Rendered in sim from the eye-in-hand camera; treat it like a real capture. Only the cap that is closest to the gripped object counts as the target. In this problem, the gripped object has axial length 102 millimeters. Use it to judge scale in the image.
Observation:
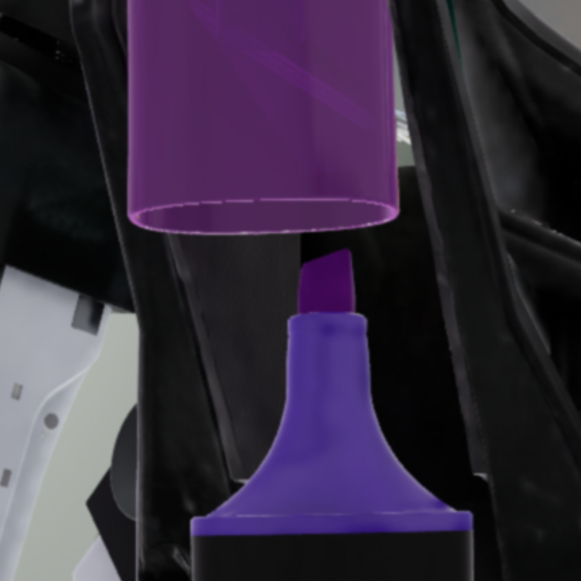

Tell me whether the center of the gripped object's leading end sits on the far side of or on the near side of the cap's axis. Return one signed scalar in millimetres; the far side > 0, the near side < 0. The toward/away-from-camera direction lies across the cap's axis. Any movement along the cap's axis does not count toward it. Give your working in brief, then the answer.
Leading end at [326, 249], cap at [263, 217]
Gap along the axis ≈ 3.8 mm
Pushed straight in, it lands at [326, 210]
Its miss has a component of 6.1 px to the near side
Scale that way ≈ 2.14 px/mm
Offset = 6.1 / 2.14 = 2.9 mm
Answer: -2.9
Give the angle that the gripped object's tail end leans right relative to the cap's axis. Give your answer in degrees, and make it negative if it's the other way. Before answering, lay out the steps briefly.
Leading end at [326, 249]
20 mm back along its center line: [330, 454]
If it were straight, that would be at [330, 454]
The difference has a component of 0.6 px right
At about 10.22 px/mm, that's 0.6 / 10.22 = 0.1 mm
Its tail end leans asin(0.1 / 20) = 0° that way
Answer: 0
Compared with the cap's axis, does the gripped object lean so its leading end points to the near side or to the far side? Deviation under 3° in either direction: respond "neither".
neither
